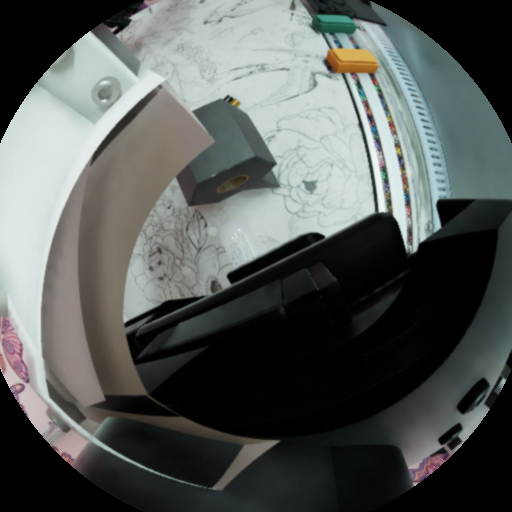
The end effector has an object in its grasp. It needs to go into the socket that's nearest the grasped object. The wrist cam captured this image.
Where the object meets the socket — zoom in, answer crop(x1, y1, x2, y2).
crop(140, 100, 290, 250)
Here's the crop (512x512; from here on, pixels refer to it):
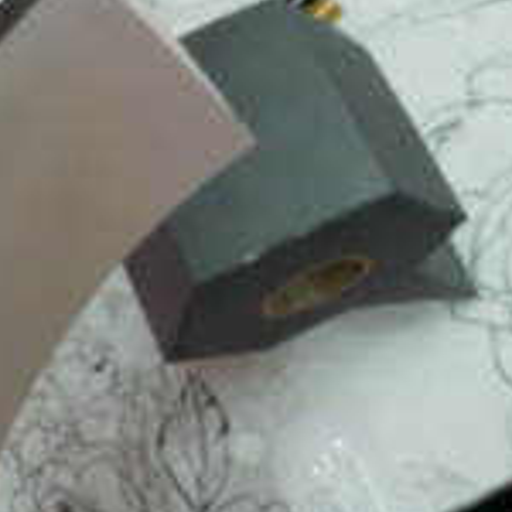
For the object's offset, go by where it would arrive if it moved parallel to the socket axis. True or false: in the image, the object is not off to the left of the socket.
False
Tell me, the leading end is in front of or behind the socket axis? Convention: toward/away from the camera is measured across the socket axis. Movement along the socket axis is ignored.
in front
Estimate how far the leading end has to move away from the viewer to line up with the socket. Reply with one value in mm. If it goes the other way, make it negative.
6.4
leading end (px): (305, 417)
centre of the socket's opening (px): (315, 287)
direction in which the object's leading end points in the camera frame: [-0.45, -0.89, -0.01]
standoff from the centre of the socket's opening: 21.5 mm
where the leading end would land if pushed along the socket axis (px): (252, 306)
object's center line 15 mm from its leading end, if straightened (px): (344, 498)
